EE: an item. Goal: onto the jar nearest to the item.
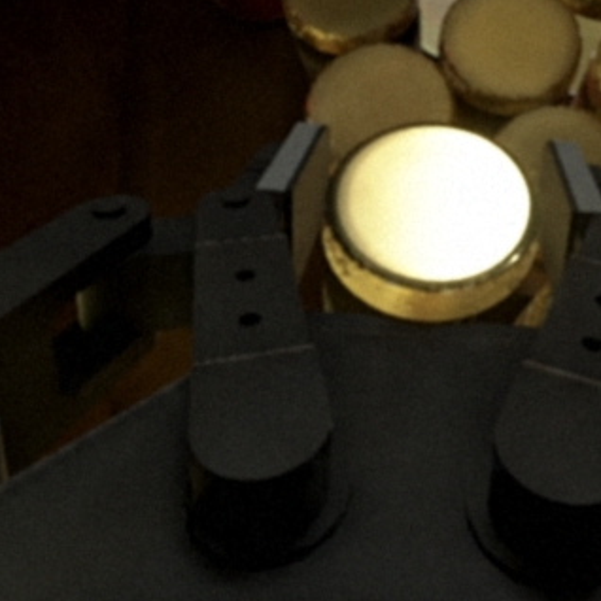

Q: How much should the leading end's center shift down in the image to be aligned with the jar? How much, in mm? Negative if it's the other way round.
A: +3.0
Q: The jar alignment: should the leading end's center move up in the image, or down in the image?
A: Down
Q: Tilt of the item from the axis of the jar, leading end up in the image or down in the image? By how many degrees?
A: Down, 21°
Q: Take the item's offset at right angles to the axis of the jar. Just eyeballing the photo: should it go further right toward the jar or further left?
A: It should go further left.
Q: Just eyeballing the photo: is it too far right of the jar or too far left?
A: It's too far right.
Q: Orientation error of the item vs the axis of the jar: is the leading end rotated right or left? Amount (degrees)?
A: Left, 3°
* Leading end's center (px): [430, 223]
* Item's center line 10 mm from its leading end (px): [432, 197]
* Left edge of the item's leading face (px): [323, 220]
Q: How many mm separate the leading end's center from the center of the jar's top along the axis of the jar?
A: Unclear when looking along the axis: about 27 to 49 mm. A side view would help.
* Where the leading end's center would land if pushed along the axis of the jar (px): [431, 261]
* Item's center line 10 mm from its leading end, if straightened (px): [430, 212]
